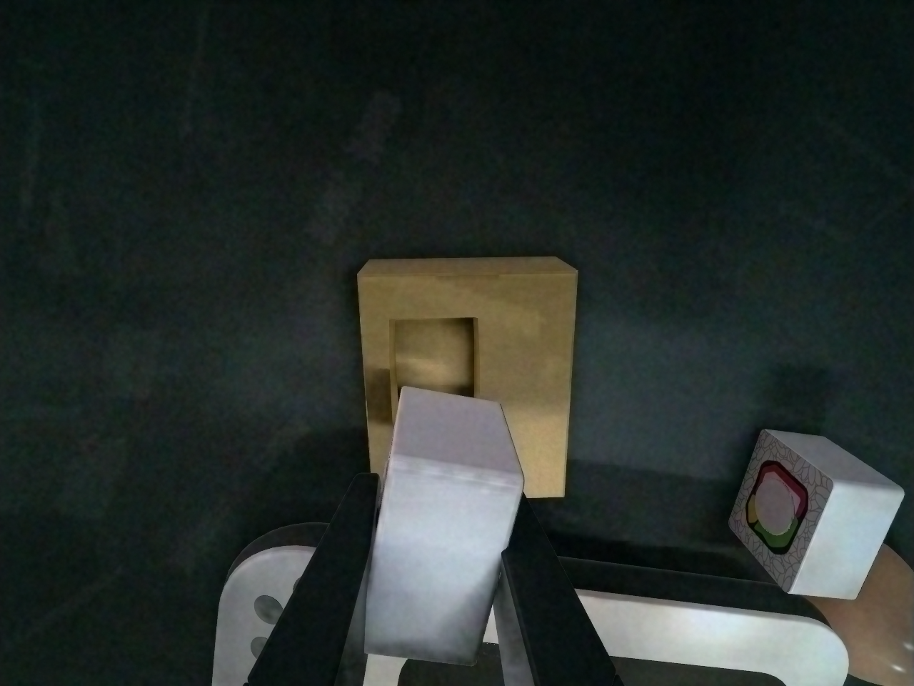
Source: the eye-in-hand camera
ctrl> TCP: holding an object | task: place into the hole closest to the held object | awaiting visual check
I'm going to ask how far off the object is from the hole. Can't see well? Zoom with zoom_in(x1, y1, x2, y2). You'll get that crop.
zoom_in(180, 256, 610, 686)
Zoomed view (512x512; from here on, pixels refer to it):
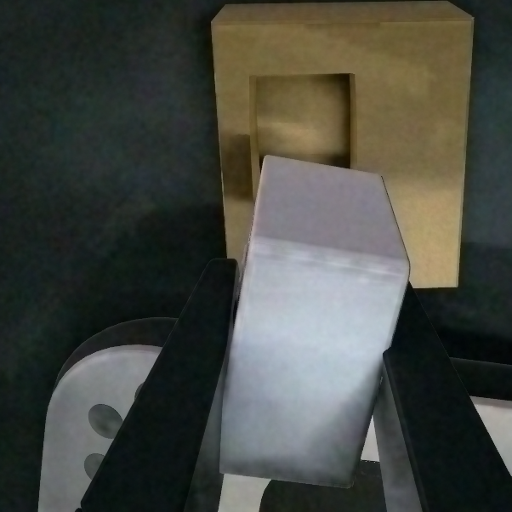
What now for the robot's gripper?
Twist the object 12.2° anticlockwise, as seen from its tail end. Move the object 9.0 mm toward the viewer. Then push it straight in.
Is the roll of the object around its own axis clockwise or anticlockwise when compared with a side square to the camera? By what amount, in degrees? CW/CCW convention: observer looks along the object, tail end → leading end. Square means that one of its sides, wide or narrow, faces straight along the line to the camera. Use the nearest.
Clockwise, 11.3°
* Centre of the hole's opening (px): (304, 161)
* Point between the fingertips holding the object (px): (293, 273)
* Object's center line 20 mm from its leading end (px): (304, 325)
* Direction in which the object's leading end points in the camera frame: [-0.05, -0.28, 0.96]
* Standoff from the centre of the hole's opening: 21.2 mm
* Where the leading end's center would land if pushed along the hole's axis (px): (303, 200)
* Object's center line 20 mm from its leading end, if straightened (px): (303, 327)
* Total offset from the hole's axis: 9.0 mm
